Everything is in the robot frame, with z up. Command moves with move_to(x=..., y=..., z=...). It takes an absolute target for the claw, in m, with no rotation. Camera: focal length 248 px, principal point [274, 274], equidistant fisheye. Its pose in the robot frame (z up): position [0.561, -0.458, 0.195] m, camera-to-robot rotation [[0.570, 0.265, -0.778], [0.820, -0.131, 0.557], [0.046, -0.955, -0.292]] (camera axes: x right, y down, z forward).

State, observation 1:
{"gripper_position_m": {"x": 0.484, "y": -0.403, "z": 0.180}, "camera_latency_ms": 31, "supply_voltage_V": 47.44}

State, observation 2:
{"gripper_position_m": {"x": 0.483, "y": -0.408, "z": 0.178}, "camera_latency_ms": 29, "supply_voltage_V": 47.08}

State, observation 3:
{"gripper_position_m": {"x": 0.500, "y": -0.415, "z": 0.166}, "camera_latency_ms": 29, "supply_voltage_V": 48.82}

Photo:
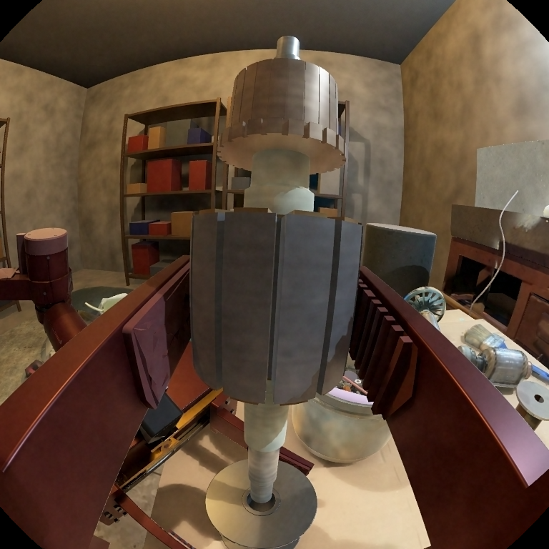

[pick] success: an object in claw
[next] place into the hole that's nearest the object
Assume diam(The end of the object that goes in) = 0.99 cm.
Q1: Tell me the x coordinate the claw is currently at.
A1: 0.500
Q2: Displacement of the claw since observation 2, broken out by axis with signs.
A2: {"x": 0.017, "y": -0.007, "z": -0.012}
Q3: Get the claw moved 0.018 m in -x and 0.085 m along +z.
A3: move_to(x=0.482, y=-0.415, z=0.251)
